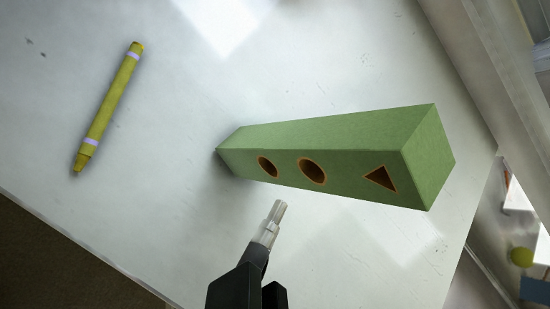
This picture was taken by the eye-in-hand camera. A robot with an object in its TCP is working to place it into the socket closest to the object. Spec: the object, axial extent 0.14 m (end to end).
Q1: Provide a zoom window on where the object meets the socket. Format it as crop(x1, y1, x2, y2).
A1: crop(180, 100, 350, 270)
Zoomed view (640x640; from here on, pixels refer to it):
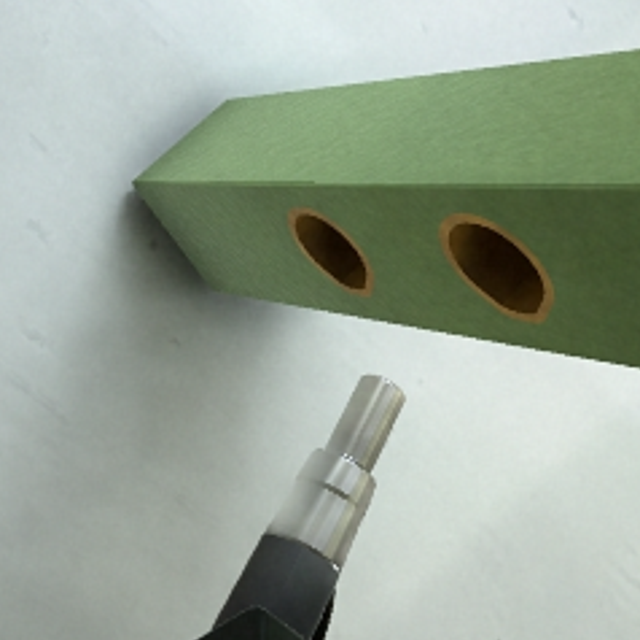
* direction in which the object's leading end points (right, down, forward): [0.43, -0.77, 0.48]
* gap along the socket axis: 23.5 mm
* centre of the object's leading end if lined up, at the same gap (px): [385, 396]
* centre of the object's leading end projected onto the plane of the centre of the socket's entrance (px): [496, 259]

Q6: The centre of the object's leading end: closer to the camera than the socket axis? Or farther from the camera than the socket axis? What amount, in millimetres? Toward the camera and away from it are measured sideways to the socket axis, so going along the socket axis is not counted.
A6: 2.0 mm closer
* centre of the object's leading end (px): [383, 386]
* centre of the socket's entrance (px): [496, 269]
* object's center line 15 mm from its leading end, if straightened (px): [302, 479]
